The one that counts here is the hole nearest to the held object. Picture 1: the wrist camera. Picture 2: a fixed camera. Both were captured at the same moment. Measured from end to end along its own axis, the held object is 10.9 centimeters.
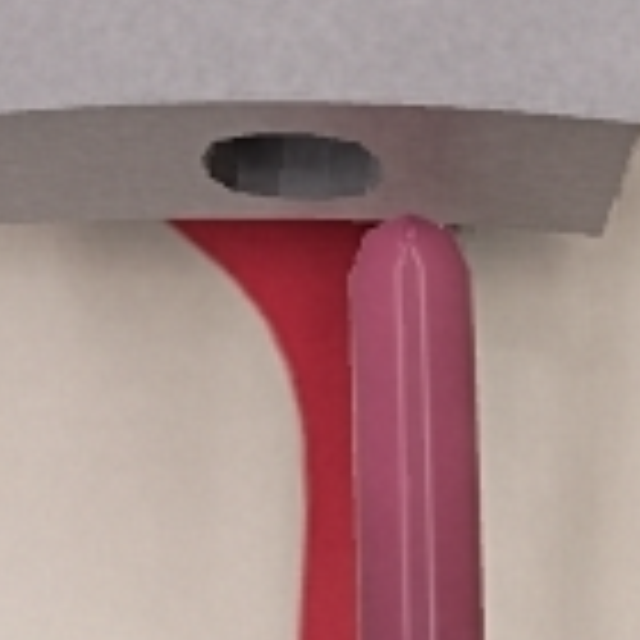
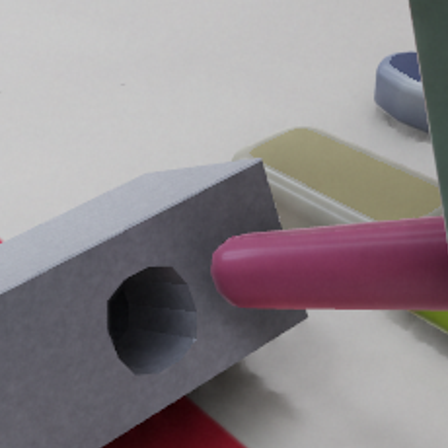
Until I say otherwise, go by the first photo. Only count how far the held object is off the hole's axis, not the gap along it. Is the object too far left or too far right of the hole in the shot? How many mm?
Right, 10 mm
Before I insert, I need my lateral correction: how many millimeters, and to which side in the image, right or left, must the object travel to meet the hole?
10 mm, left
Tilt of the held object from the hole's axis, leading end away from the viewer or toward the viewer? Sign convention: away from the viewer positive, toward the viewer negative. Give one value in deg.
2
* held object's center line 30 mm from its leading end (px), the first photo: (420, 570)
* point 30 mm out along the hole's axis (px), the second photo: (295, 341)
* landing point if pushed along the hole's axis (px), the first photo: (413, 157)
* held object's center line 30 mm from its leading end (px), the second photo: (400, 264)
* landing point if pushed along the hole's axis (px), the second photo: (199, 270)
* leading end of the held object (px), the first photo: (409, 219)
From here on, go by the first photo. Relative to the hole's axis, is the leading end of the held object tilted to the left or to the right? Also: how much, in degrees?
left, 5 degrees
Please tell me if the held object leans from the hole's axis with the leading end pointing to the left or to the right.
left
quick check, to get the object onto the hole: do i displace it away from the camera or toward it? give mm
away from the camera, 4 mm
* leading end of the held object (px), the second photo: (222, 271)
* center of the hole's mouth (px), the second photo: (153, 320)
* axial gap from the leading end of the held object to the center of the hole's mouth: 6 mm
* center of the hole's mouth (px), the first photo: (293, 168)
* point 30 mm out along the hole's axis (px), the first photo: (267, 499)
